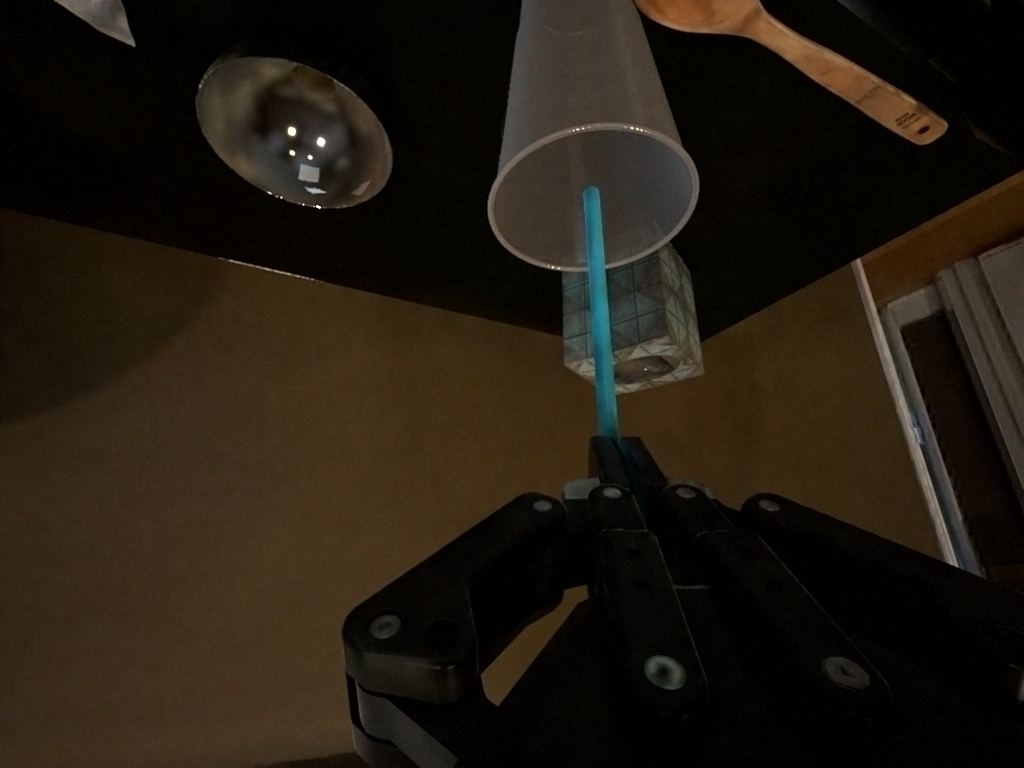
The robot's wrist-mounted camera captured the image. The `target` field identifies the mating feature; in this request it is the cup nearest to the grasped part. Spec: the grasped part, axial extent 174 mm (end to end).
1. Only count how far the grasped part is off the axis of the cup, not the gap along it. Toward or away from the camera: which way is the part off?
Toward the camera

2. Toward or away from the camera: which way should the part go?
Away from the camera

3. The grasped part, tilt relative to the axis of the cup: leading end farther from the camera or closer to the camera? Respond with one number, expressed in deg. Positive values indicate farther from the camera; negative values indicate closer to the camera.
0.4
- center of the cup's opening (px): [590, 212]
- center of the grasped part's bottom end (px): [590, 191]
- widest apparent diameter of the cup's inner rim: 203 px
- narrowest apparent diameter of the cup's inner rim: 136 px
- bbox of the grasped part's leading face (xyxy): [583, 185, 598, 196]
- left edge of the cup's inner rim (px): [495, 226]
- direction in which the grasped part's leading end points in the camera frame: [0.00, -0.93, 0.38]
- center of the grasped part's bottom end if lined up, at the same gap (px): [590, 215]
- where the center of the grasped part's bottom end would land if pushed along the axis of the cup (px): [590, 188]
